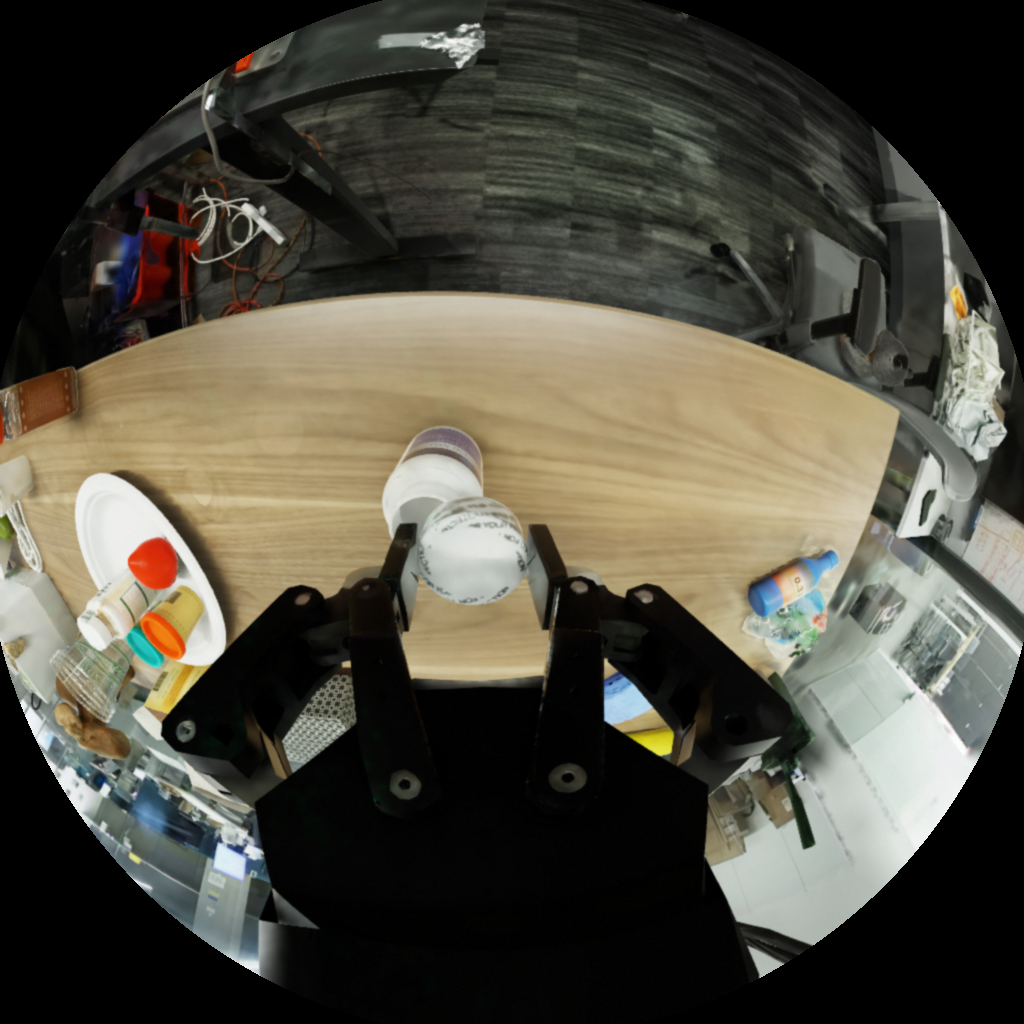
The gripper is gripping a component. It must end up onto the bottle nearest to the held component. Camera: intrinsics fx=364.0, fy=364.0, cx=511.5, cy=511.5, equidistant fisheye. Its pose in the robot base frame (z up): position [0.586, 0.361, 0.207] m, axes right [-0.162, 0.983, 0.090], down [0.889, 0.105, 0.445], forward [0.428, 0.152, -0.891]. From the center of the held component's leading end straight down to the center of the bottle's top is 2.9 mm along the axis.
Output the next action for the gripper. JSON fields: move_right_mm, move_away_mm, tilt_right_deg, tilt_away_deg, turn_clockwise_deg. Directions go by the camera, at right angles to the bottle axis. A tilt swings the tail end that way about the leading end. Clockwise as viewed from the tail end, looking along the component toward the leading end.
{"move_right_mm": -18.3, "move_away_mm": -0.2, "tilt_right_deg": -1, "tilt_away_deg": 0, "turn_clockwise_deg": 0}
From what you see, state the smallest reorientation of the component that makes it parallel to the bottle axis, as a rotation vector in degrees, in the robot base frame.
[1, 0, 0]
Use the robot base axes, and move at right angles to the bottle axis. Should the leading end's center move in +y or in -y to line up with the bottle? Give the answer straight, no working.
-y
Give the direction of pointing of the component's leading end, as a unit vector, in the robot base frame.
[0.00, -0.01, -1.00]
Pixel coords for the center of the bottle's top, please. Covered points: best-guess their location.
[426, 529]
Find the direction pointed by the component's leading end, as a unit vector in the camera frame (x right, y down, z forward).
[-0.10, -0.45, 0.89]
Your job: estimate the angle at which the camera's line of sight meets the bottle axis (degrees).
30.1°
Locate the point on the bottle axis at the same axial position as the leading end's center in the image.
[426, 533]
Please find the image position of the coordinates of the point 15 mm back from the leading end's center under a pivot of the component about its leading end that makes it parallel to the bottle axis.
[472, 561]
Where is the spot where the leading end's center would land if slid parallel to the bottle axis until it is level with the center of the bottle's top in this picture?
[472, 535]
